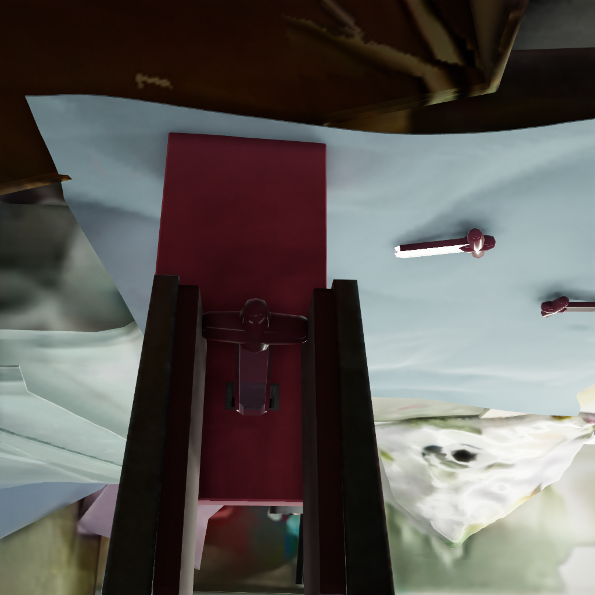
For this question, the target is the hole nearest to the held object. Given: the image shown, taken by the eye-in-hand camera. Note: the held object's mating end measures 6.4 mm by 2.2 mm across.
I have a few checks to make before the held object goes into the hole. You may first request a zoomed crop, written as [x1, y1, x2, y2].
[170, 320, 330, 480]
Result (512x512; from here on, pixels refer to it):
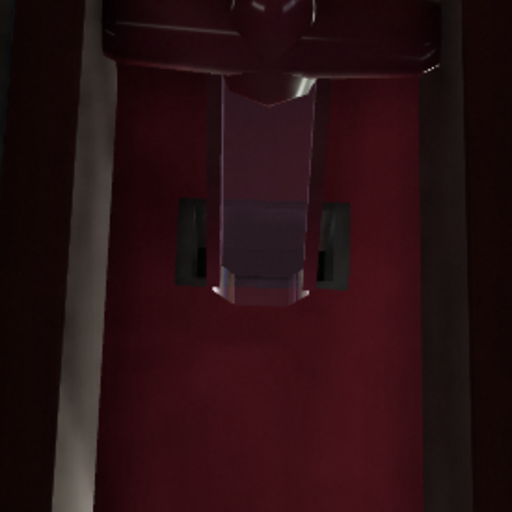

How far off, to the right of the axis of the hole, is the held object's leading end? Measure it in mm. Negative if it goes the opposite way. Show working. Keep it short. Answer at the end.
Leading end at (261, 290), hole at (263, 243)
Gap along the axis ≈ 1.7 mm
Pushed straight in, it lands at (260, 295)
Its miss has a component of 1.2 px to the left
Scale that way ≈ 16.51 px/mm
Offset = 1.2 / 16.51 = 0.1 mm
=> -0.1

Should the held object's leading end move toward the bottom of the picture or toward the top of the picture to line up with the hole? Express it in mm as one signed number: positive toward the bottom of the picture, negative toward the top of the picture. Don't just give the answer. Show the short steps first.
Leading end at (261, 290), hole at (263, 243)
Gap along the axis ≈ 1.7 mm
Pushed straight in, it lands at (260, 295)
Its miss has a component of 52.2 px toward the bottom of the picture
Scale that way ≈ 16.44 px/mm
Offset = 52.2 / 16.44 = 3.2 mm
=> -3.2

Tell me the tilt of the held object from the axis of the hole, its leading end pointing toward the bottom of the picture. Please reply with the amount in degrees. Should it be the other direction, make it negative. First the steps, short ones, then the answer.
Leading end at (261, 290)
20 mm back along its center line: (269, 90)
If it were straight, that would be at (267, 223)
The difference has a component of 139.2 px toward the top of the picture
At about 19.07 px/mm, that's 139.2 / 19.07 = 7.3 mm
Its rear end leans asin(7.3 / 20) = 21° that way, so its leading end points toward the bottom of the picture
=> 21

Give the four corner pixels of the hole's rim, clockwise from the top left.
(194, 206), (334, 210), (332, 281), (191, 277)

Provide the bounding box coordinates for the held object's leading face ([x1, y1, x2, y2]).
[213, 274, 308, 307]

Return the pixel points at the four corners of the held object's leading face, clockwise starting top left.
(215, 274), (308, 278), (307, 307), (213, 303)

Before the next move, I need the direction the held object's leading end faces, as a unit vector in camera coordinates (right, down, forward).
[-0.07, 0.66, 0.75]

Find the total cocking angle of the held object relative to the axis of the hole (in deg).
21
